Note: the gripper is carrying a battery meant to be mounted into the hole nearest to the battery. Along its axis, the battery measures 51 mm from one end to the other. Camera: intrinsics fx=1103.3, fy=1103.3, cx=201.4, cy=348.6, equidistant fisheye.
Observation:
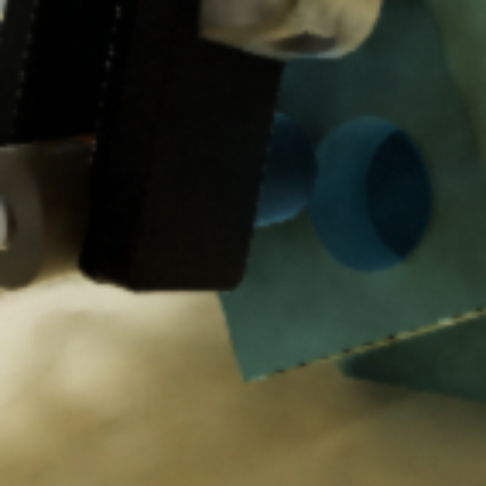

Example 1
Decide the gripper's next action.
Tilt the battery's tail end 4° toward the top of the picture, pivoting on its leading end. Move the battery 3.9 mm toward the bottom of the picture and 12.8 mm nearer to the camera. Then push it straight in.
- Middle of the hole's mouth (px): [366, 194]
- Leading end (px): [279, 165]
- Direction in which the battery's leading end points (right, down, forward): [0.63, -0.20, 0.75]

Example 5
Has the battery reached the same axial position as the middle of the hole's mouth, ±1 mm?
Yes
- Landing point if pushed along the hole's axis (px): [282, 165]
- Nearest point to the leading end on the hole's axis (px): [364, 194]
